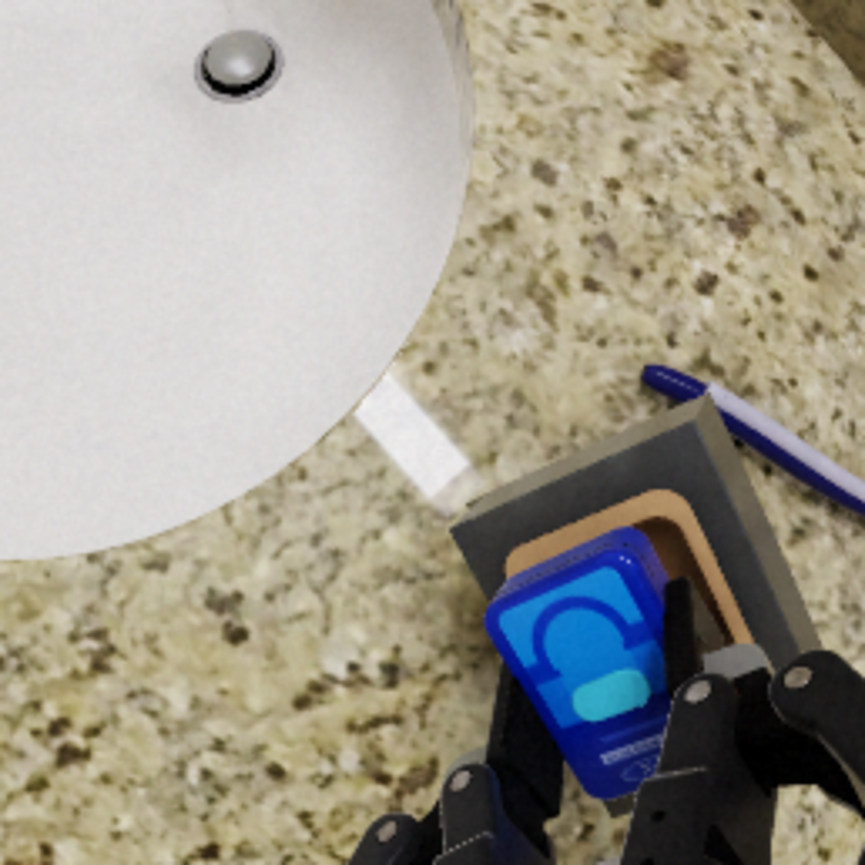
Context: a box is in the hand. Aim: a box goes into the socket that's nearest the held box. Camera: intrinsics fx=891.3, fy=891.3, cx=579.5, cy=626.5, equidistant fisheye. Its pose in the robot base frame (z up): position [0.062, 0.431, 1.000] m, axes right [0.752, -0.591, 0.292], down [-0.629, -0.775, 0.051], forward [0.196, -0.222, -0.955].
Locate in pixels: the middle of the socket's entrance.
(646, 644)
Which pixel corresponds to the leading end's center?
(620, 650)
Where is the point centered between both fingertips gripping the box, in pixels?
(611, 640)
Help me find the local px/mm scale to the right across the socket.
3.9
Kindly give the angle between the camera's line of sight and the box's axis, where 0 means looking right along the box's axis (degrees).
28°
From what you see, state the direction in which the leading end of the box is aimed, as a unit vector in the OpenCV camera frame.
[0.19, -0.43, 0.88]
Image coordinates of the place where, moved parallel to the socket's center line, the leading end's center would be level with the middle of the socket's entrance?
(634, 620)
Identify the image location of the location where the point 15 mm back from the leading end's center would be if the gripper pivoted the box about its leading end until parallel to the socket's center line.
(607, 681)
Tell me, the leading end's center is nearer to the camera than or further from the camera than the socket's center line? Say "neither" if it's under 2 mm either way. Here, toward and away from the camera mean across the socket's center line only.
Nearer
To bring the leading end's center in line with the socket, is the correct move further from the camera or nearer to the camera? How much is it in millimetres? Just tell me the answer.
Further, 5 mm
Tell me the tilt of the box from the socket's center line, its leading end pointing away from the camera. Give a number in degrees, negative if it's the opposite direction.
2
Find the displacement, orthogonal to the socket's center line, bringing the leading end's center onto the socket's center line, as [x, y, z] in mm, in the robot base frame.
[-1.0, -7.2, -0.8]
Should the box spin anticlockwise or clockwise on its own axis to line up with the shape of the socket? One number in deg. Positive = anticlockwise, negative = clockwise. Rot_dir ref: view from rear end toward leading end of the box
-1
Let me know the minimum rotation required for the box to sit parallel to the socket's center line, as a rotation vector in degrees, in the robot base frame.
[-1, -3, -1]
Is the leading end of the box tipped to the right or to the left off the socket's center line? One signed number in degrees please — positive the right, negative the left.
-3
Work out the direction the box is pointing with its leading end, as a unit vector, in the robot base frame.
[0.59, 0.02, -0.81]
